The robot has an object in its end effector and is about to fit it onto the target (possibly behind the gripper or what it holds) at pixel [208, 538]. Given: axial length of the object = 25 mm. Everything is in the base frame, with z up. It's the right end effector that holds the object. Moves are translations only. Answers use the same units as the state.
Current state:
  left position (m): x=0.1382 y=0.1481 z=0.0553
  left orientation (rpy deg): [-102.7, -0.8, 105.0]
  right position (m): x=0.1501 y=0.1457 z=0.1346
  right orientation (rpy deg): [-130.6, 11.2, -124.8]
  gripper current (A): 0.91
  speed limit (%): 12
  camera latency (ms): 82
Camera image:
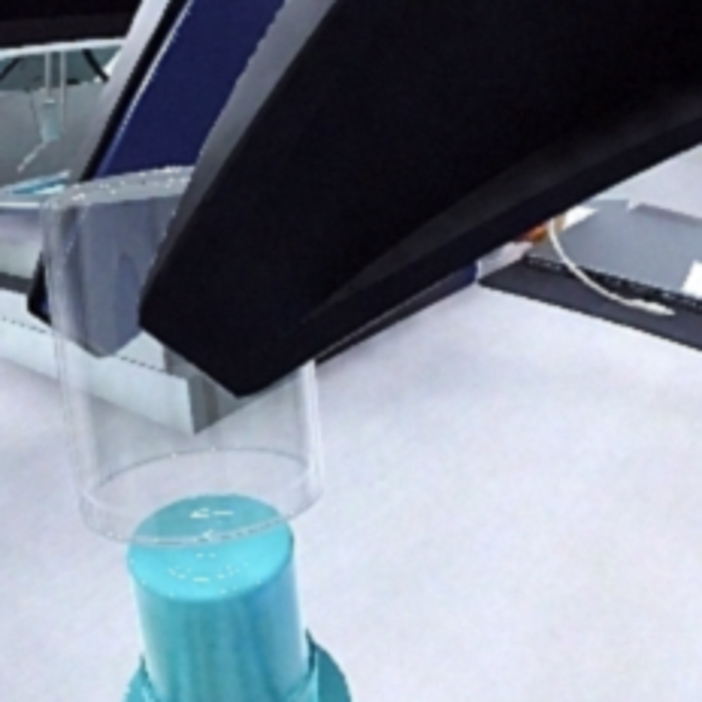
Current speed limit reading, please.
12%
